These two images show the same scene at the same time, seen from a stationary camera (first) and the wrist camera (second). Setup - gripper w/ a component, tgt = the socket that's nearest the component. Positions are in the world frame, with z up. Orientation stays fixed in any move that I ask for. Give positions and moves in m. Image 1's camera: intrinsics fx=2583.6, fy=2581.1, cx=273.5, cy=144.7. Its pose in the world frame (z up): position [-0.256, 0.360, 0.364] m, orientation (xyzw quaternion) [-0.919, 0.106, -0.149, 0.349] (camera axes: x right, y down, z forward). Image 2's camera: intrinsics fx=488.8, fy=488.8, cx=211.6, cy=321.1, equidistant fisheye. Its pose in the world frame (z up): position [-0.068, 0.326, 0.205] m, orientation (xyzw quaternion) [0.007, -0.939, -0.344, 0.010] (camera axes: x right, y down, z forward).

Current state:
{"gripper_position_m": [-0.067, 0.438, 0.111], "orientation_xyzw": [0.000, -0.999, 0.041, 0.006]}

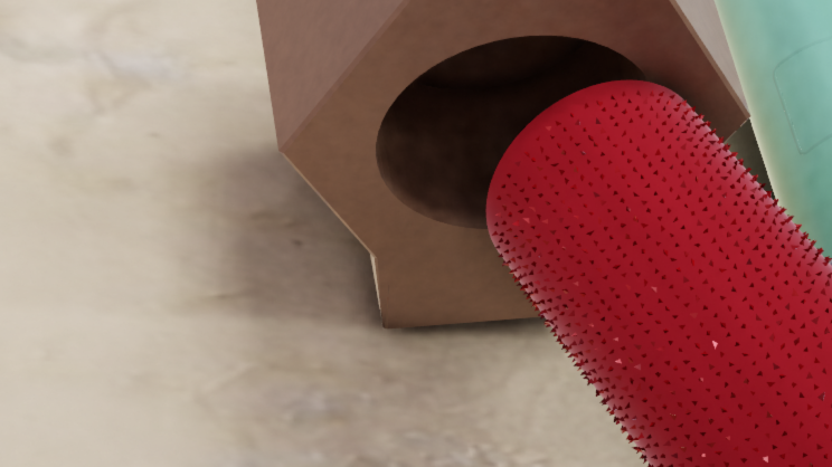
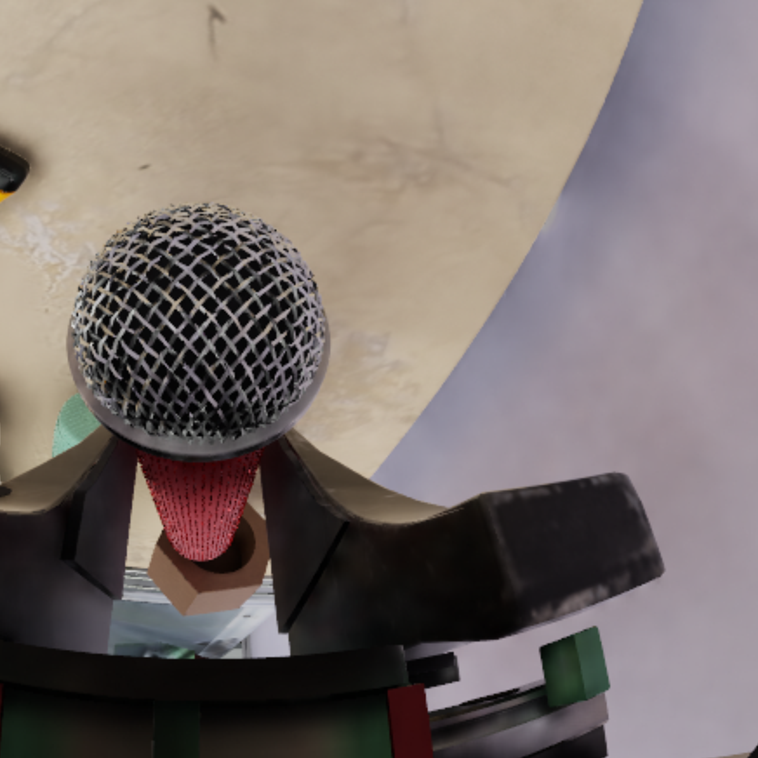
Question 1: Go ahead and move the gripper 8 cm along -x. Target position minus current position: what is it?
[-0.080, 0.000, 0.000]
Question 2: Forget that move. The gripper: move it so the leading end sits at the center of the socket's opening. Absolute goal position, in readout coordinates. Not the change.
[-0.078, 0.446, 0.113]
